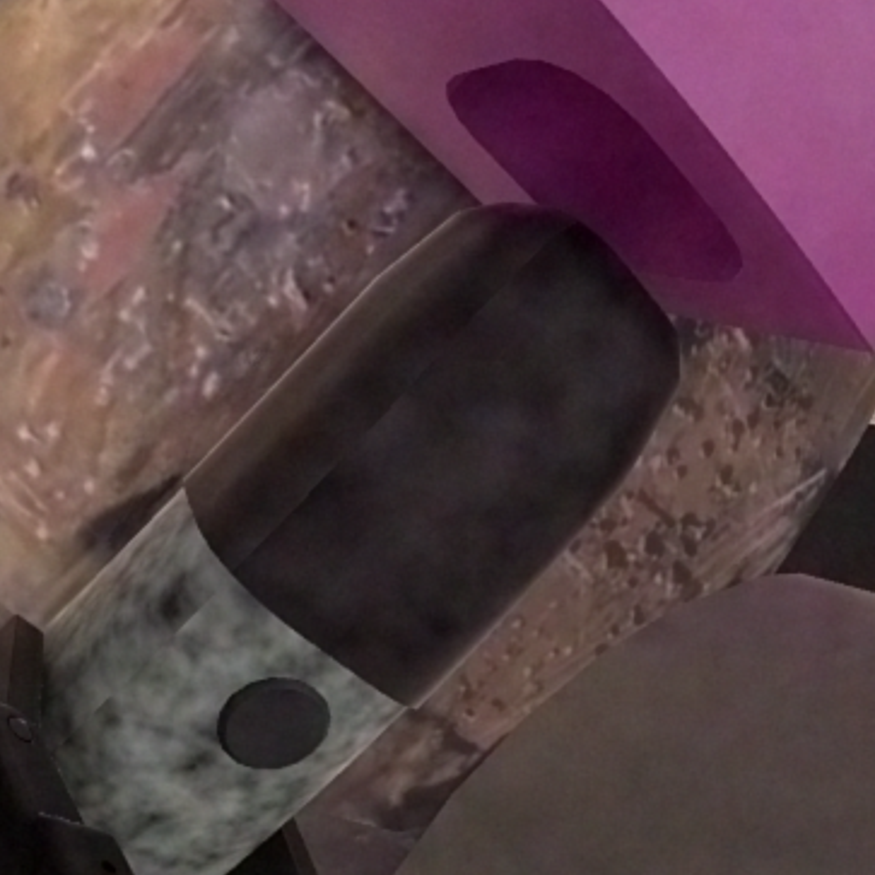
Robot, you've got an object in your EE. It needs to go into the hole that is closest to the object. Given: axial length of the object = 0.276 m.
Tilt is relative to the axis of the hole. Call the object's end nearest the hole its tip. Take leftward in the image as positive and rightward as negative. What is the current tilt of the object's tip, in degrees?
-3.6°
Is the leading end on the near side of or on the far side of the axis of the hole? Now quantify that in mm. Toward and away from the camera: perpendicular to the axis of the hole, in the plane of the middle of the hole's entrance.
far side, 11.5 mm
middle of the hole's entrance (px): x=586, y=178
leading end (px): x=585, y=275
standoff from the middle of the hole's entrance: 12.8 mm
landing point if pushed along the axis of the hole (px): x=619, y=228
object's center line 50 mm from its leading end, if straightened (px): x=434, y=469
